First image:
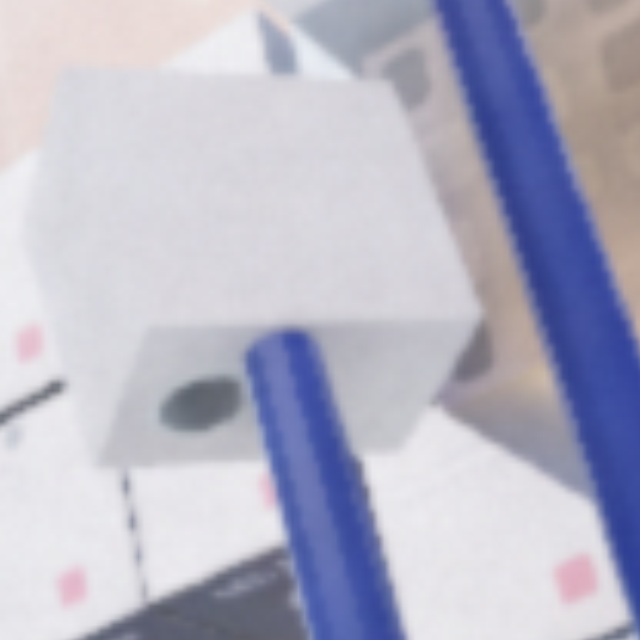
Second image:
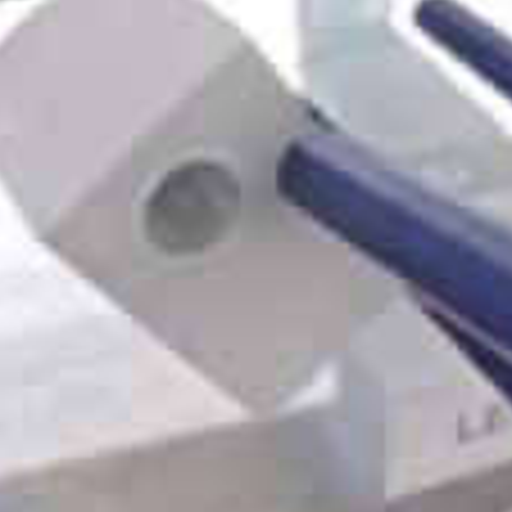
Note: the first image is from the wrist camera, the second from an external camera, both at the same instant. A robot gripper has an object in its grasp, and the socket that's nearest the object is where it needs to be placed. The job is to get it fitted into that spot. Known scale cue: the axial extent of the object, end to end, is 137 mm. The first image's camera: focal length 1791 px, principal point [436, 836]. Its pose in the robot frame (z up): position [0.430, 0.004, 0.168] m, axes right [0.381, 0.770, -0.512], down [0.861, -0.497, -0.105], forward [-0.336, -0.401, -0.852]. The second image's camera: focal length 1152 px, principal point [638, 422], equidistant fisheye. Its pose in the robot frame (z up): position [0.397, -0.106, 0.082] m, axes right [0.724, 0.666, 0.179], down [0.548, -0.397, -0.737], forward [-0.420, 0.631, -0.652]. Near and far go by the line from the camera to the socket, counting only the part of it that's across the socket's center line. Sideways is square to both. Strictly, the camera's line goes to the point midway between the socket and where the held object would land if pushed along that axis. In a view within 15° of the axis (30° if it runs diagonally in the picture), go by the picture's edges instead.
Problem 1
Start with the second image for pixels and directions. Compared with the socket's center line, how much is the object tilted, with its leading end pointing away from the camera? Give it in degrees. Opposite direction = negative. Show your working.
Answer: Leading end at [315, 170]
20 mm back along its center line: [446, 249]
If it were straight, that would be at [442, 284]
The difference has a component of 19.6 px closer to the camera
At about 8.49 px/mm, that's 19.6 / 8.49 = 2.3 mm
Its rear end leans asin(2.3 / 20) = 7° that way, so its leading end points farther from the camera
Final answer: 7
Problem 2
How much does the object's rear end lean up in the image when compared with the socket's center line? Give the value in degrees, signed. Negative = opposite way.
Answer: 6
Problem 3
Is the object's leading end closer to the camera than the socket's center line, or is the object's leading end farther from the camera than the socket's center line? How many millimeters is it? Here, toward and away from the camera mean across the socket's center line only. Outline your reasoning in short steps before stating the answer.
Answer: The second image: leading end at [315, 170], socket at [193, 208]
The first image: leading end at [281, 358], socket at [203, 405]
Let g be the gap along the axis, d the offset away from the second image's camera, and s the offset downward in the second image
s ≈ -9.8 mm
In the second image it looks 4.7 mm out along the axis: 0.62 g + 0.78 d + 0.06 s = 4.7
In the first image it looks 8.8 mm across the axis (right is positive): 0.91 d - 0.4 s = 8.8
Solving: g = 1.8 mm, d = 5.4 mm
Final answer: farther, 5.4 mm
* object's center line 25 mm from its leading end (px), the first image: [336, 561]
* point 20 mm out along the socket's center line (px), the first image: [258, 572]
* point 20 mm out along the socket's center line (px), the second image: [305, 331]
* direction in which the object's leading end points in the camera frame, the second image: [-0.69, -0.46, 0.56]
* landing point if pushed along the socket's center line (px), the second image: [304, 160]
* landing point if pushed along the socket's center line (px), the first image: [275, 341]
